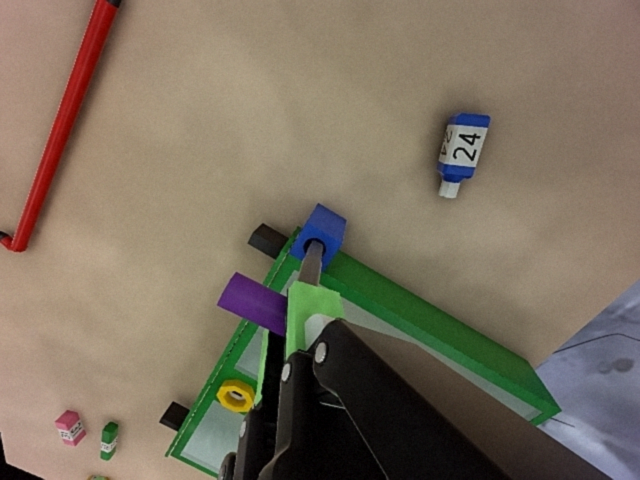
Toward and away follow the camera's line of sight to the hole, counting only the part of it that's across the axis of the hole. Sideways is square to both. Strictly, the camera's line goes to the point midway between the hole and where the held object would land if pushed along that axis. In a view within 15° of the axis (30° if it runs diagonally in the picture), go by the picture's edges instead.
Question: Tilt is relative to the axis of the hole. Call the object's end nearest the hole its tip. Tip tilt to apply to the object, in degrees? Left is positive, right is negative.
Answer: -4.5°
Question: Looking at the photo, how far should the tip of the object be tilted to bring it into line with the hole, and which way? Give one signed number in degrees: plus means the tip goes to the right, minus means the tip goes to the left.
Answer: 4.5°
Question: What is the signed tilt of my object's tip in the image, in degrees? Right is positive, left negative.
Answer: -4.5°
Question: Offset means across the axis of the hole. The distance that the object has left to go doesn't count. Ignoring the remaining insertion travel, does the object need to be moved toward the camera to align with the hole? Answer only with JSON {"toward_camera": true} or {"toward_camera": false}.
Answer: {"toward_camera": false}
